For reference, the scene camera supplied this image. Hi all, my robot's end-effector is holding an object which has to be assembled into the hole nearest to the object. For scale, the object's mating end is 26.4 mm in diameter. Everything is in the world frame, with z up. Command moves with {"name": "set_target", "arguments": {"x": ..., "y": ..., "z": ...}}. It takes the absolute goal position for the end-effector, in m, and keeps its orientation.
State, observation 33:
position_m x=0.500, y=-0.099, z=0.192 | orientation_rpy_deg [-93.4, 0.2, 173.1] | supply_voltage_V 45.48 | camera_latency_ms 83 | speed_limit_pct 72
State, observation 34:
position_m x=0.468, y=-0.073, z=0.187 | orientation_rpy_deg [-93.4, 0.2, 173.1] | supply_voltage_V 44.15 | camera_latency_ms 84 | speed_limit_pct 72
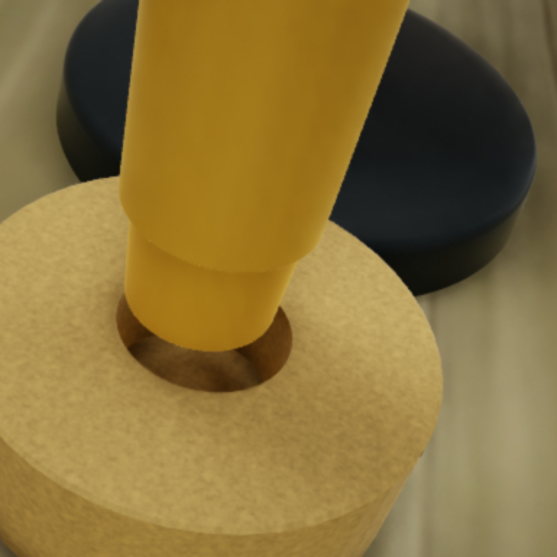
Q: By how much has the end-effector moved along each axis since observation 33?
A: x=-0.032, y=0.026, z=-0.005
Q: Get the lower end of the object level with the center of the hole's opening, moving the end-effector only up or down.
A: {"name": "set_target", "arguments": {"x": 0.468, "y": -0.073, "z": 0.183}}
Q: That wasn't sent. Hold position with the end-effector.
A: {"name": "set_target", "arguments": {"x": 0.468, "y": -0.073, "z": 0.187}}
